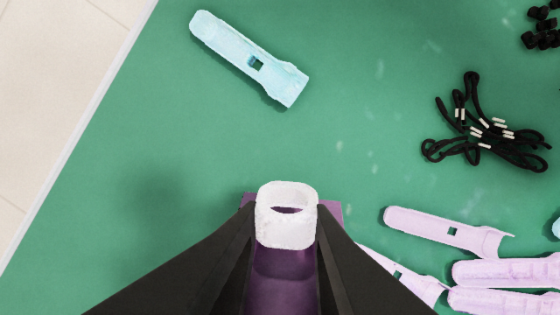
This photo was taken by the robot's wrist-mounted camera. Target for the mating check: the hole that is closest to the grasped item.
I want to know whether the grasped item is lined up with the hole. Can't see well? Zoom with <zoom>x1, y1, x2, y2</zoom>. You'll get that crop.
<zoom>230, 160, 380, 310</zoom>
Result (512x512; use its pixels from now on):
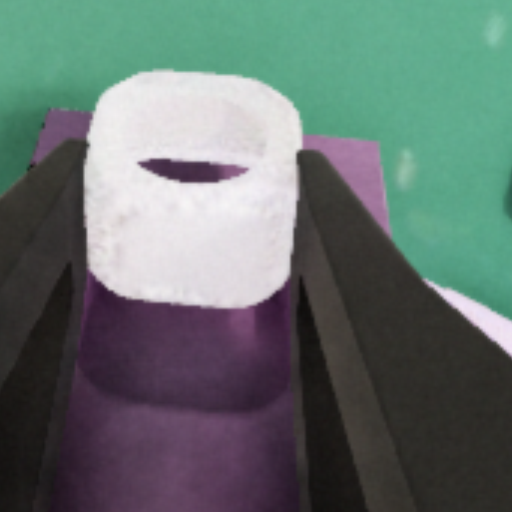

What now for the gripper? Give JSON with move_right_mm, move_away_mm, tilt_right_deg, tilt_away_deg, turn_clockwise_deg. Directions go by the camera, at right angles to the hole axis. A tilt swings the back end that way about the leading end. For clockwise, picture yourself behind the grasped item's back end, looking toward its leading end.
{"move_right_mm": 0.6, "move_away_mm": -4.1, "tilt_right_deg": 2, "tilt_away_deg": 0, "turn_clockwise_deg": 0}
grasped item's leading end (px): (190, 223)
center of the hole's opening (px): (187, 310)
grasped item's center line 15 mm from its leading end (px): (194, 135)
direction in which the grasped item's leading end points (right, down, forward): [-0.02, 0.85, 0.52]
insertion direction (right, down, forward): [-0.05, 0.85, 0.53]
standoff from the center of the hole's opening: 12 mm
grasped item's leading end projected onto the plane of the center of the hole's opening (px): (185, 285)
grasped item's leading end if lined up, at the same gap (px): (193, 247)
